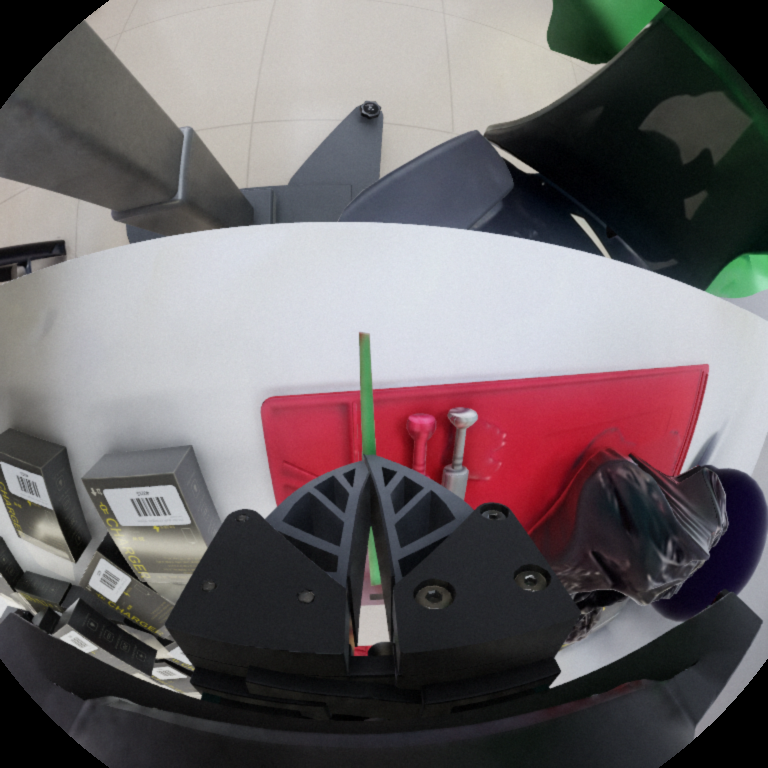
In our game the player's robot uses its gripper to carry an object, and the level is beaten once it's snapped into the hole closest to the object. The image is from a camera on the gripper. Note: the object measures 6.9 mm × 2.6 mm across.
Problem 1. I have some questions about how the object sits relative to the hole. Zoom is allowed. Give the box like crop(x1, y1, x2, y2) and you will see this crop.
crop(320, 540, 420, 640)
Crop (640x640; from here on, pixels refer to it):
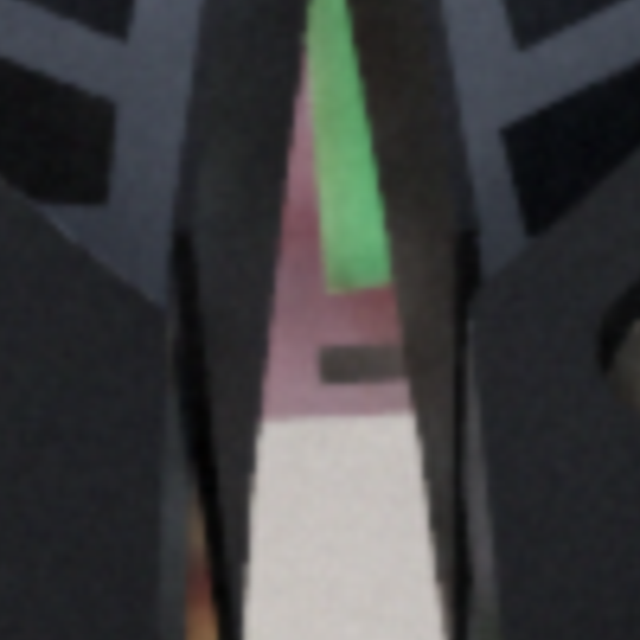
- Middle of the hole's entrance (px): (369, 363)
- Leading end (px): (364, 284)
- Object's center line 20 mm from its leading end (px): (353, 132)
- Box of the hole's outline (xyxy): [316, 340, 424, 385]
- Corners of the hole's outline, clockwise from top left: (316, 347), (420, 340), (424, 379), (318, 385)
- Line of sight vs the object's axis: 35°
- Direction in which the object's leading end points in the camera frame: [0.02, 0.94, 0.33]
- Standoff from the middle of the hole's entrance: 2.6 mm
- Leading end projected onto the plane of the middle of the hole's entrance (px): (365, 303)
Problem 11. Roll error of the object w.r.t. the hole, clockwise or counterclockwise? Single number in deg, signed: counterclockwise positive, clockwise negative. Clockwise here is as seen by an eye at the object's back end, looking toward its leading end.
-1
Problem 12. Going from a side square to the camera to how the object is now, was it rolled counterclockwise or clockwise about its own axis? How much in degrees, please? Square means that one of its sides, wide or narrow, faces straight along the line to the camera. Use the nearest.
1° clockwise
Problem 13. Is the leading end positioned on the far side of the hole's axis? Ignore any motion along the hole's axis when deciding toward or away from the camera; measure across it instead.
Yes
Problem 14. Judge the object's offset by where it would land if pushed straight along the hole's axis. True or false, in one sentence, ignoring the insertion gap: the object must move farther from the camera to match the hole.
False, it must not move farther from the camera.
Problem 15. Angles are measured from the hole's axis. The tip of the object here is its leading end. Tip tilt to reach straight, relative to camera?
2° toward the camera.
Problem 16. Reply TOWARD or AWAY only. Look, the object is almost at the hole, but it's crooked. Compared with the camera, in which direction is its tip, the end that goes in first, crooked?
AWAY
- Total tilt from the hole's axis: 2°
